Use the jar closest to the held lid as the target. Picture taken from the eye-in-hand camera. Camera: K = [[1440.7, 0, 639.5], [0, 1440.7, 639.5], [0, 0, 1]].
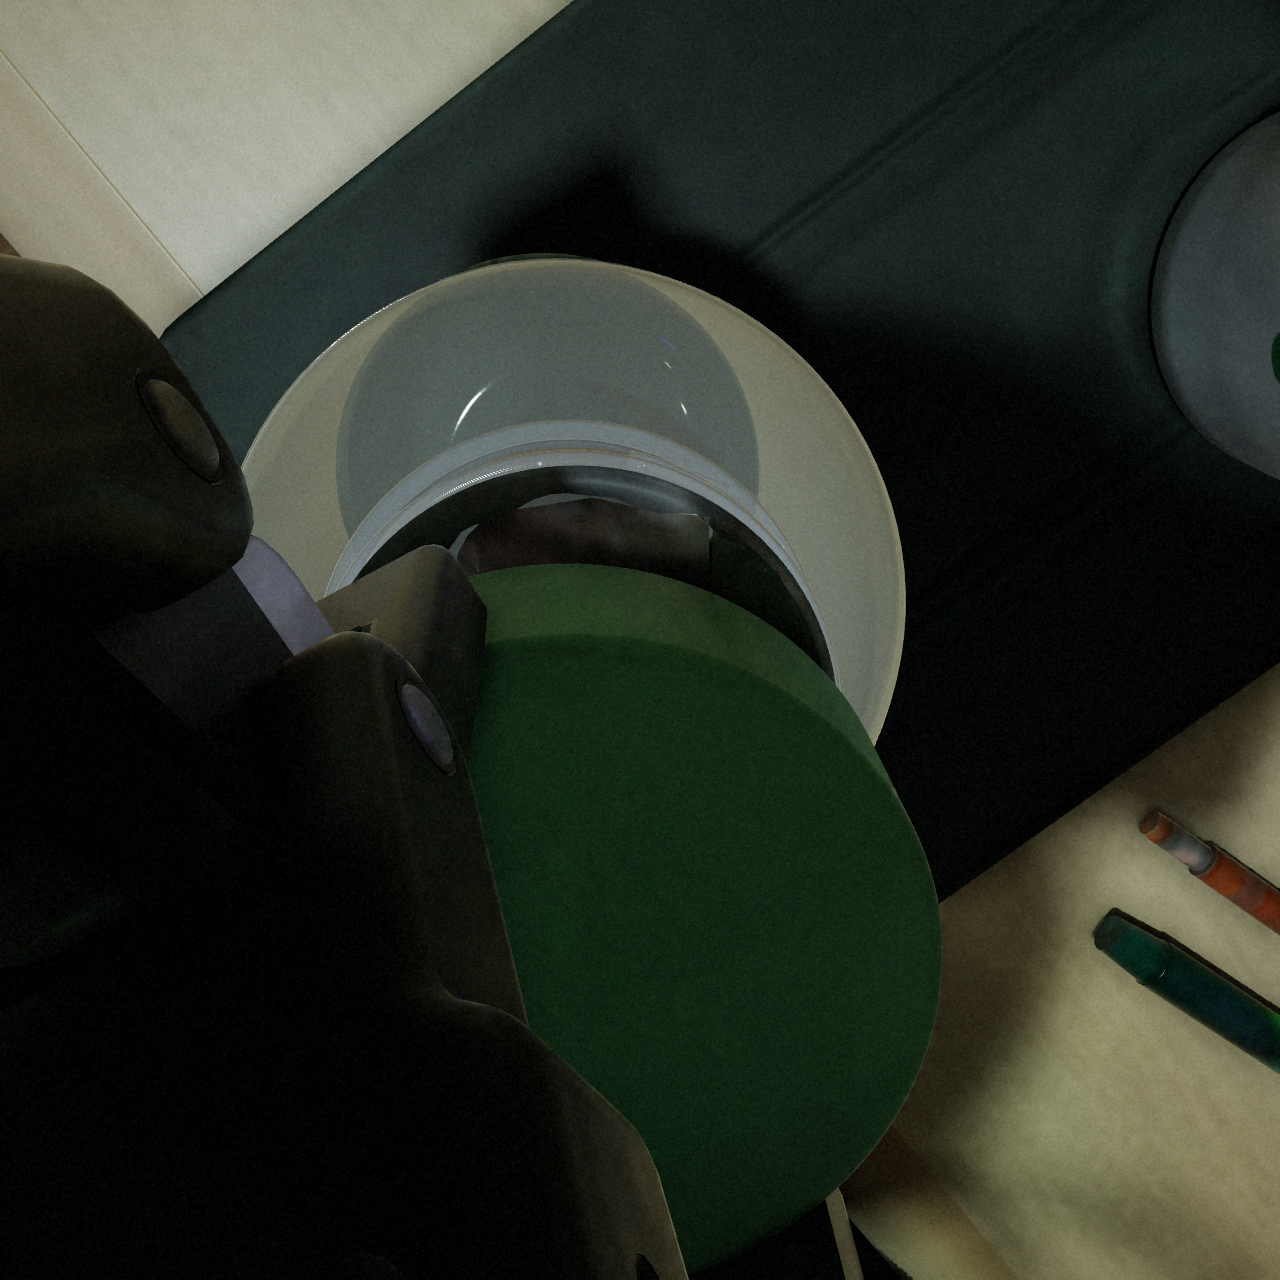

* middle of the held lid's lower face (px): [565, 885]
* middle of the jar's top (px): [580, 734]
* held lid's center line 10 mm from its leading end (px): [568, 943]
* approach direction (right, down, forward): [-0.08, -0.26, 0.96]
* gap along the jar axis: 0.42 cm
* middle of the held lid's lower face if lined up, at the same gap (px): [582, 749]
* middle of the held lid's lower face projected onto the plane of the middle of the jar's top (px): [564, 866]
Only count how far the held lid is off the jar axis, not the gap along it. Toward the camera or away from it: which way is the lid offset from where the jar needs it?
Away
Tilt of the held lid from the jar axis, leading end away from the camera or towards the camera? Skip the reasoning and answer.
towards
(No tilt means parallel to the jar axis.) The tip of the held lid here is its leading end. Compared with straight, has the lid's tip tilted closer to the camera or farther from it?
Closer to the camera.
